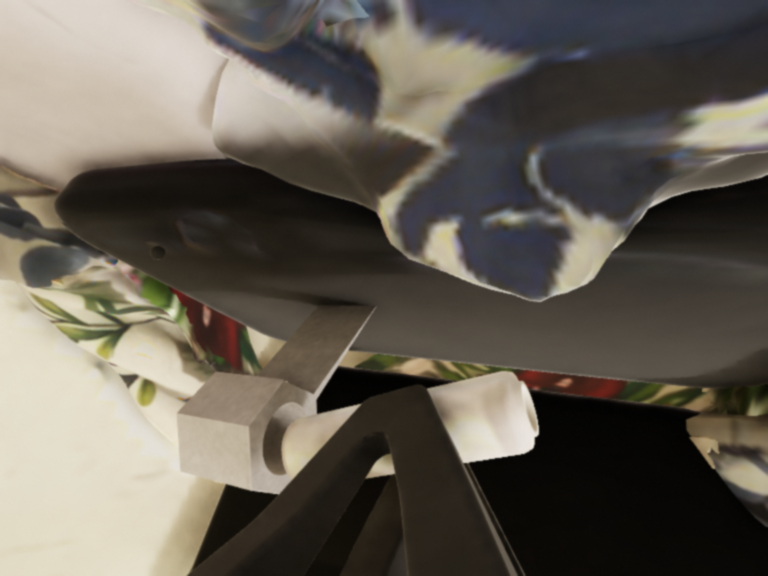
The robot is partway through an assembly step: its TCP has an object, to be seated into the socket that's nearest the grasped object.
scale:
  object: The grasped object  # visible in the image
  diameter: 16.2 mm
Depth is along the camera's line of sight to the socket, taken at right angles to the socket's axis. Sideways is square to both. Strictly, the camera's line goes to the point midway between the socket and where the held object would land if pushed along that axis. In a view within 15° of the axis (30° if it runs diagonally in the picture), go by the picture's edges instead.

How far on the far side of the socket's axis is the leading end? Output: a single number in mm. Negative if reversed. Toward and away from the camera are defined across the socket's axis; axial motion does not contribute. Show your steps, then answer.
Leading end at (296, 453), socket at (287, 438)
Gap along the axis ≈ 7.4 mm
Pushed straight in, it lands at (273, 448)
Its miss has a component of 10.5 px nearer to the camera
Scale that way ≈ 2.4 px/mm
Offset = 10.5 / 2.4 = 4.4 mm
=> -4.4

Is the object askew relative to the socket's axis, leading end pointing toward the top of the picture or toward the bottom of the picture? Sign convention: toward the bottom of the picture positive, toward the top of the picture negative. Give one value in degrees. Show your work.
Leading end at (296, 453)
50 mm back along its center line: (490, 415)
If it were straight, that would be at (498, 495)
The difference has a component of 76.5 px toward the top of the picture
At about 5.22 px/mm, that's 76.5 / 5.22 = 14.7 mm
Its rear end leans asin(14.7 / 50) = 17° that way, so its leading end points toward the bottom of the picture
=> 17
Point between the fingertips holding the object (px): (414, 424)
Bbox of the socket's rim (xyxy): [262, 402, 308, 475]
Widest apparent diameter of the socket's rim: 75 px
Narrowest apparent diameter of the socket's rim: 43 px
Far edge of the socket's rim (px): (307, 442)
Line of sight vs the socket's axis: 52°
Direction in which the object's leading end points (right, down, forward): [-0.87, 0.30, 0.39]
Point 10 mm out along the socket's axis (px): (317, 444)
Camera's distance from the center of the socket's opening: 13.1 cm
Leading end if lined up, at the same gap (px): (309, 442)
